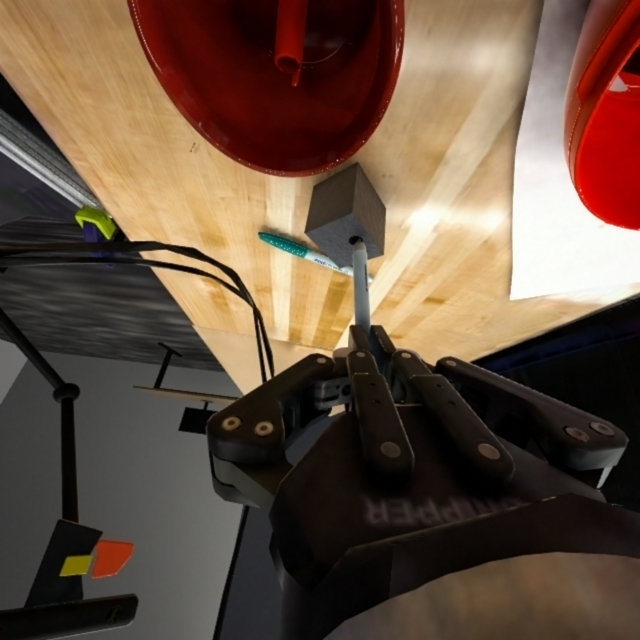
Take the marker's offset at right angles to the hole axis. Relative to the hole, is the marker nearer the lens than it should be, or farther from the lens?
Nearer
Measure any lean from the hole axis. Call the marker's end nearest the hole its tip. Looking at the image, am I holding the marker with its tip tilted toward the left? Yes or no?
Yes
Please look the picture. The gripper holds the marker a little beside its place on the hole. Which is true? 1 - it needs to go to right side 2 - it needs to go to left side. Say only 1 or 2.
2
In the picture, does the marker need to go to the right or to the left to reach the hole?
It needs to go to the left.
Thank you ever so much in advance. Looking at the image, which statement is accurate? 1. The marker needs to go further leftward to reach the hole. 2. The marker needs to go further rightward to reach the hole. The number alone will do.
1
